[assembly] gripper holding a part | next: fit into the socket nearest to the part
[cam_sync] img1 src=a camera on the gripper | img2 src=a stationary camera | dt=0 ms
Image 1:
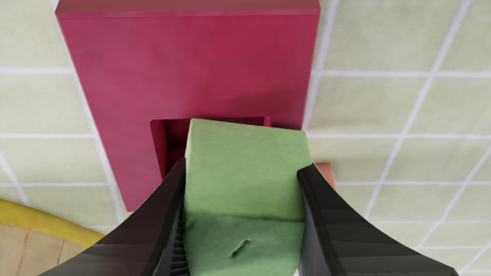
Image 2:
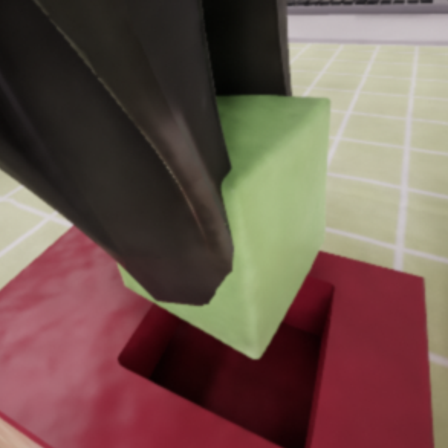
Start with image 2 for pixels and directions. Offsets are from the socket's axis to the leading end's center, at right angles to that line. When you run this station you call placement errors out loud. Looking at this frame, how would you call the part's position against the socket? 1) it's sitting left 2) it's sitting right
1

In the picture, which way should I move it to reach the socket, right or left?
right

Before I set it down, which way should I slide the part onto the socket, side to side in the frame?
Right

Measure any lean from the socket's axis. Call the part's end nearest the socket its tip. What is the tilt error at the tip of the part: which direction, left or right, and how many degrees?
Right, 5.1°

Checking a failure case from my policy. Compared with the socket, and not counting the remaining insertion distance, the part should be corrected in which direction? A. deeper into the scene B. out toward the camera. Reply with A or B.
B

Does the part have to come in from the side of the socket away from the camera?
Yes

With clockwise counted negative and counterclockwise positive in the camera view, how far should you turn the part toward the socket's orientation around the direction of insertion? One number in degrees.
+10.9°

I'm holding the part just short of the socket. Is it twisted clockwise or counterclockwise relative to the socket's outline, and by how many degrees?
Clockwise, 10.9 degrees.
